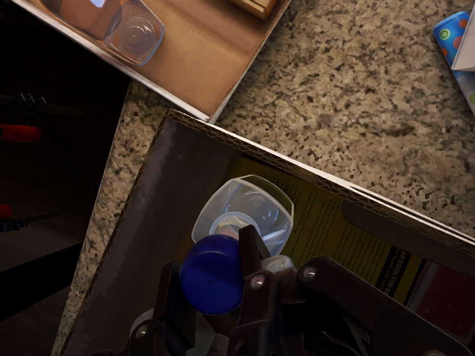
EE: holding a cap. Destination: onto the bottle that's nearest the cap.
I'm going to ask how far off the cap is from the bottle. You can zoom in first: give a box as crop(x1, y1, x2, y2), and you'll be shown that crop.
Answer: crop(130, 190, 250, 310)
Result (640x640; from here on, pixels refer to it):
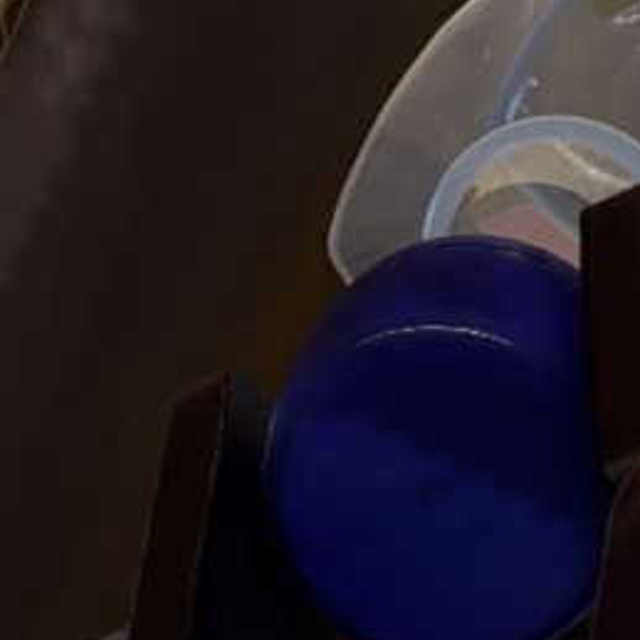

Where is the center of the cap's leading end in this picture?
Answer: (479, 395)

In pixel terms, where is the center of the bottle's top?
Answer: (532, 286)

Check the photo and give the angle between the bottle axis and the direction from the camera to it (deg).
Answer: 15

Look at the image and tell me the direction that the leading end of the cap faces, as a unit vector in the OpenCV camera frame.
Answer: [0.08, -0.16, 0.98]

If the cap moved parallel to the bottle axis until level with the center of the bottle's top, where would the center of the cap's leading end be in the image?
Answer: (560, 287)

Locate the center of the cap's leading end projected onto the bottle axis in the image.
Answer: (444, 393)

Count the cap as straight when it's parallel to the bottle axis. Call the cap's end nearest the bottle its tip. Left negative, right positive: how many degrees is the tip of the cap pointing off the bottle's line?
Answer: -4°

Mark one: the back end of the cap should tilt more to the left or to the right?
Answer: left

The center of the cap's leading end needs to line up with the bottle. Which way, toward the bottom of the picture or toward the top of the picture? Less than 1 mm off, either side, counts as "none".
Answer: none

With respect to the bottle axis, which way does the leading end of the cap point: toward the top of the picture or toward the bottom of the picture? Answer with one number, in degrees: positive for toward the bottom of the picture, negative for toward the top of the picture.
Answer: -7
